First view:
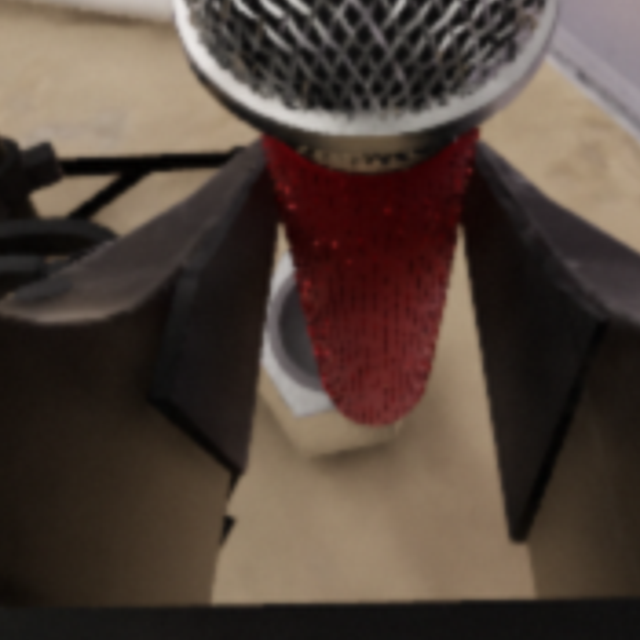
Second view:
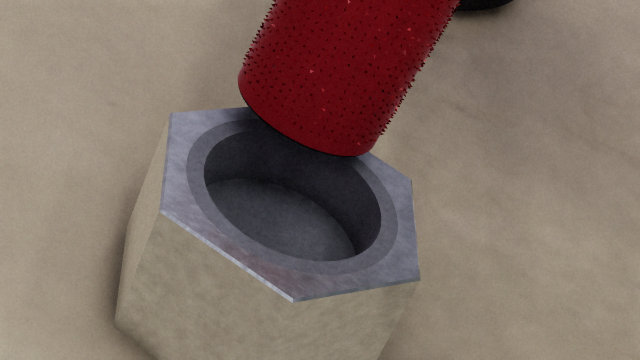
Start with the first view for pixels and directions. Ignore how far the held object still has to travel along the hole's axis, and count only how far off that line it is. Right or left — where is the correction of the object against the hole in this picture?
Left
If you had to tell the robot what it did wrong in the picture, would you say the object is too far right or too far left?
I'd say it's too far right.
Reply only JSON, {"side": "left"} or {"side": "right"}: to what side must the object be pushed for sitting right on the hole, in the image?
{"side": "left"}
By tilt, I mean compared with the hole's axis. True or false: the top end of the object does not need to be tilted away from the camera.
False
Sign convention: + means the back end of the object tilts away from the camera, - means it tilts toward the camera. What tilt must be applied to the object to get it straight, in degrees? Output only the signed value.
+9
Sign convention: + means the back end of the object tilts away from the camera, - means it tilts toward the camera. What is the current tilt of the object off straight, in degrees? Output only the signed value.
-9
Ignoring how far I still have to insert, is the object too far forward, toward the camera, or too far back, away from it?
It's too far forward.
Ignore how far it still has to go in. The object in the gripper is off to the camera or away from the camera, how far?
To the camera, 20.4 mm.
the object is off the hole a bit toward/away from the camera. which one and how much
toward, 20.4 mm
